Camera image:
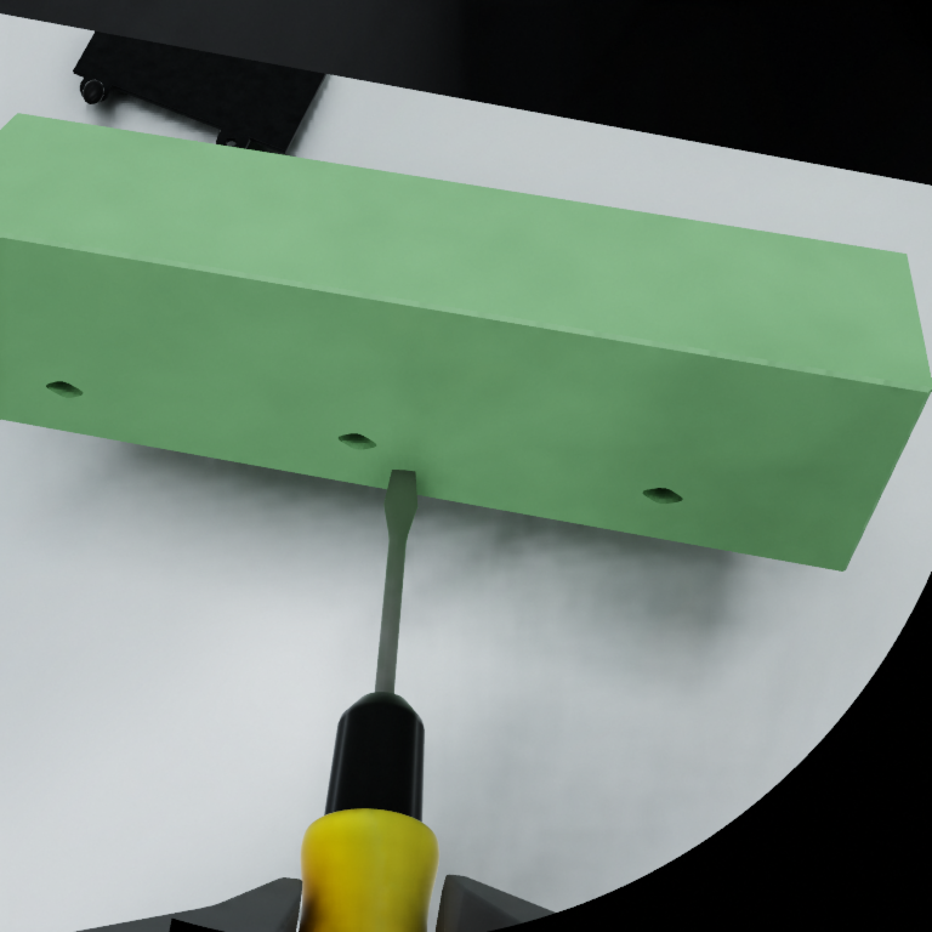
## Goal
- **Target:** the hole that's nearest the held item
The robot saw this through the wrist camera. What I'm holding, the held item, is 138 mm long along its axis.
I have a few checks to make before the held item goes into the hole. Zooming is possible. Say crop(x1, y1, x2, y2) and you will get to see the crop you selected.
crop(310, 400, 550, 640)
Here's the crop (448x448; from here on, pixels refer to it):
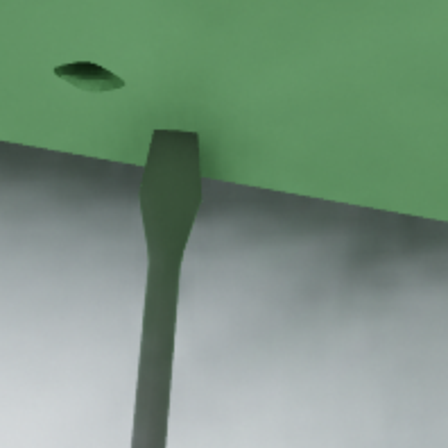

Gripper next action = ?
Swing the held item's rear end 9° left, pivoting on its leading end. Move the held item 9 mm left and 1 mm towards the camera. Then guide it straight in.
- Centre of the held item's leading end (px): (175, 131)
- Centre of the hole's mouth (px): (89, 77)
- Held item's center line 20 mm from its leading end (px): (161, 303)
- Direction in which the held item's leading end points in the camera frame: [0.02, -0.71, 0.71]
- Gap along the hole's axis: 2 mm
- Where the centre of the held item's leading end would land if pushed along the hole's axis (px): (180, 117)
